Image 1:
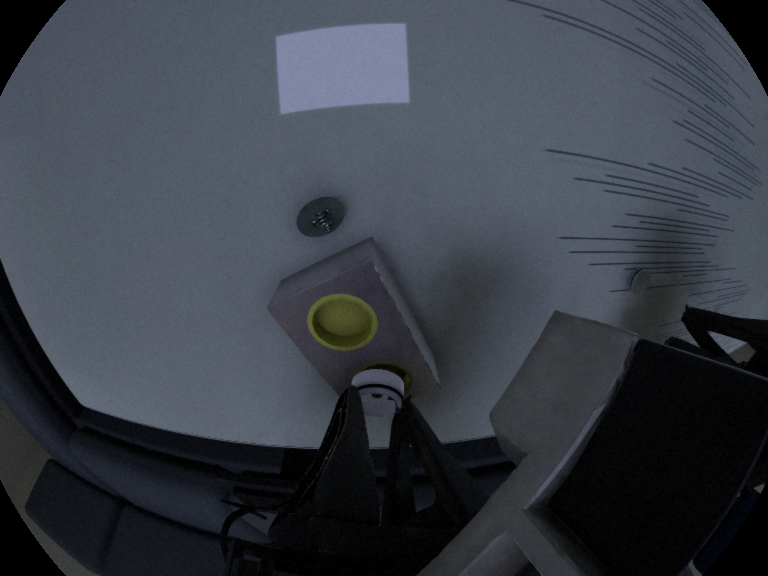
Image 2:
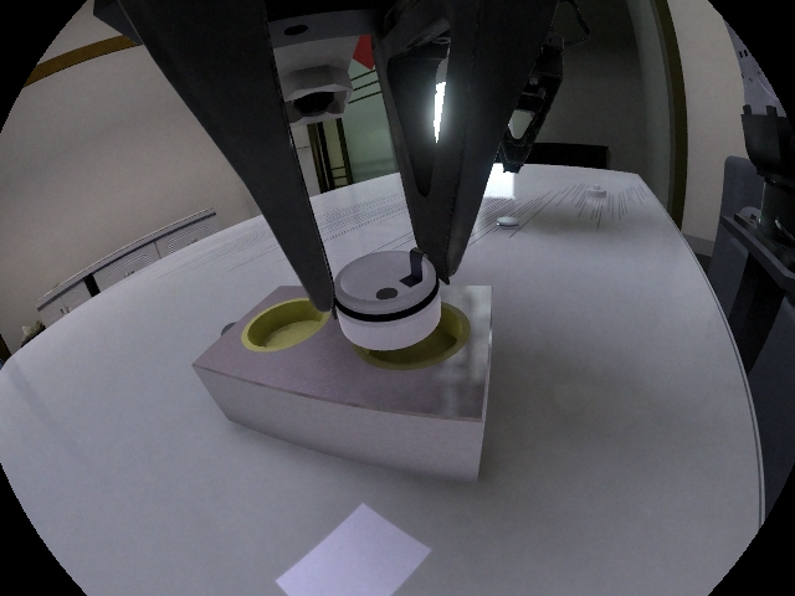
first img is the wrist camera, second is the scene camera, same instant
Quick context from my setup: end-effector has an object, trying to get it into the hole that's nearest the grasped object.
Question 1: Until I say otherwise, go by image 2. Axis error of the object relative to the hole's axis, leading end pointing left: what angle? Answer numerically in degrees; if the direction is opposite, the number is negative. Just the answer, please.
1.5
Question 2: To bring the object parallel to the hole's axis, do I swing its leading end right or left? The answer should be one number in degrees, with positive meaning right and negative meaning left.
1.5
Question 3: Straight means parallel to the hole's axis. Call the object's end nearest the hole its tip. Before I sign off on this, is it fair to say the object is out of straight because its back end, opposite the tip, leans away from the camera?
No
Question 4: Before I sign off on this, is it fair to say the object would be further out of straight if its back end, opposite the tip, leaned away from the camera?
No
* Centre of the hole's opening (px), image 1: (382, 381)
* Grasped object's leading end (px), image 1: (377, 384)
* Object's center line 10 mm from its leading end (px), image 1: (376, 400)
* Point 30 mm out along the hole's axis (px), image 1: (384, 427)
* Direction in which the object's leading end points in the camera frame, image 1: [0.04, -0.59, 0.80]
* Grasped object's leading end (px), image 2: (390, 315)
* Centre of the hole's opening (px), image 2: (410, 329)
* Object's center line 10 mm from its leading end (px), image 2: (385, 284)
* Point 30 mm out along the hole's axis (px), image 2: (393, 222)
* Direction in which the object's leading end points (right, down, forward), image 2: [0.11, 0.80, 0.59]
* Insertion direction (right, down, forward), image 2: [0.15, 0.87, 0.47]
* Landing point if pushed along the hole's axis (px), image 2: (393, 330)
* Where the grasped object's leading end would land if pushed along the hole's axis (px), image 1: (377, 377)
